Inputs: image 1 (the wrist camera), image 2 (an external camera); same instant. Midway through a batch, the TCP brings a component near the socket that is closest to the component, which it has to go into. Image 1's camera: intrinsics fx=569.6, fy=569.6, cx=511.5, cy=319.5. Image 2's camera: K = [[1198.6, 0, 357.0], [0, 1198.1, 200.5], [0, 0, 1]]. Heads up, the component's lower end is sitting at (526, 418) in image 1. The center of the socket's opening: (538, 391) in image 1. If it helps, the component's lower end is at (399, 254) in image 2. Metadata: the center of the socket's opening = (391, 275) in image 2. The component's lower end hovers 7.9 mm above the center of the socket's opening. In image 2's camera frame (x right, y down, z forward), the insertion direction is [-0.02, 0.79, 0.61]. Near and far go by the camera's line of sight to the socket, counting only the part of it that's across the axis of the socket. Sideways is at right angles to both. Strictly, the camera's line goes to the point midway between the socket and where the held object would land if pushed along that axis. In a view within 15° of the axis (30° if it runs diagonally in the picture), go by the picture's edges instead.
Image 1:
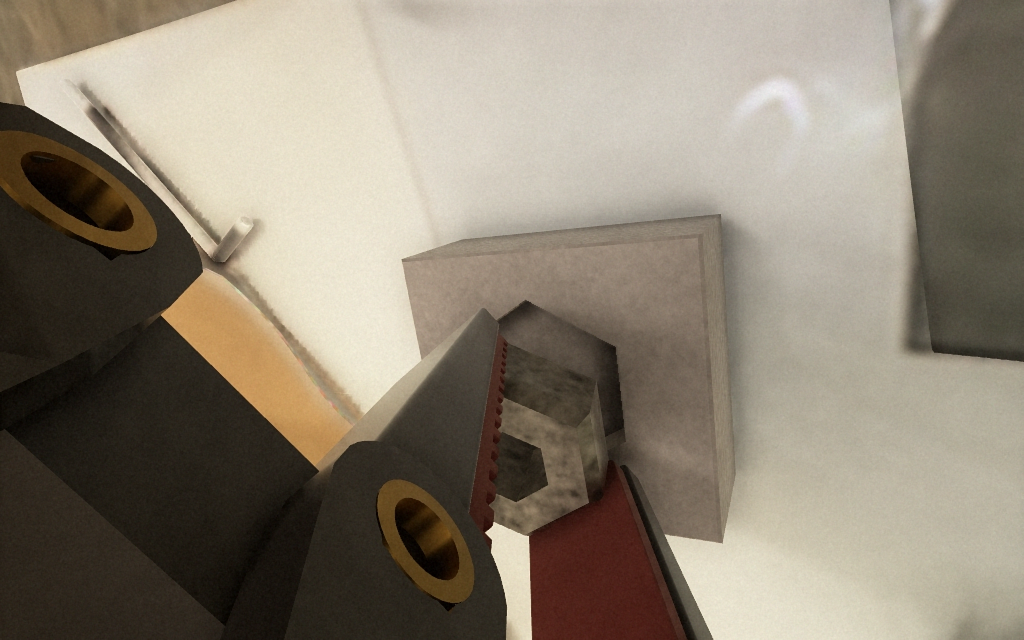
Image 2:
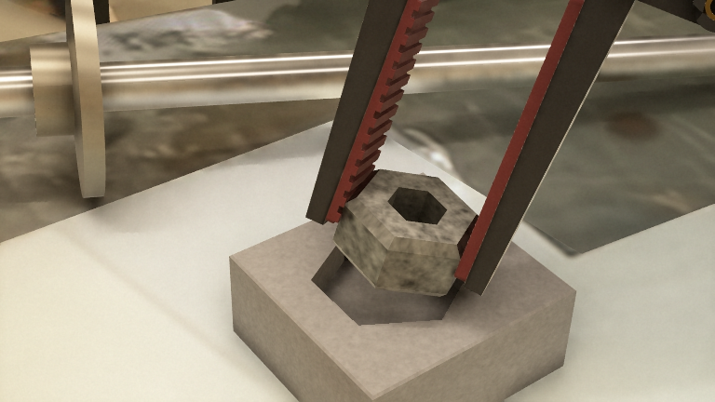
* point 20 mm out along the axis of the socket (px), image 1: (494, 436)
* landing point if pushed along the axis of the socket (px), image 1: (542, 402)

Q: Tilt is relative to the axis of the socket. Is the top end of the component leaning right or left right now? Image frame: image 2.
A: Right

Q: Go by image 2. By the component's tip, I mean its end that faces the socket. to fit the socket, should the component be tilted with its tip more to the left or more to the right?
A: right
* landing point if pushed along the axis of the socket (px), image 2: (398, 279)

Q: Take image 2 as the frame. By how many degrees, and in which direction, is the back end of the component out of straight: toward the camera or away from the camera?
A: 2°, away from the camera

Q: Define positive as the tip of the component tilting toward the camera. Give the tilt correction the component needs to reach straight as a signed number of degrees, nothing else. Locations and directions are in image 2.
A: -2
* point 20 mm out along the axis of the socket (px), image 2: (394, 212)
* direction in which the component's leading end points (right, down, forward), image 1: [0.23, -0.39, 0.89]
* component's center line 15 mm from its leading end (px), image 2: (416, 207)

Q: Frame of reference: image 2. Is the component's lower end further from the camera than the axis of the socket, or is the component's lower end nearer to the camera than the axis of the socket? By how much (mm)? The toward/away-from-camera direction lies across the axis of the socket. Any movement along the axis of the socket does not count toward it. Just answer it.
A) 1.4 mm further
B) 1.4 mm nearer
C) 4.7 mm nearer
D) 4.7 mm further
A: B

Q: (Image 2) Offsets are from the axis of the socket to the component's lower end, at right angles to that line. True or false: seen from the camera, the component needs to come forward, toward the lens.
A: False
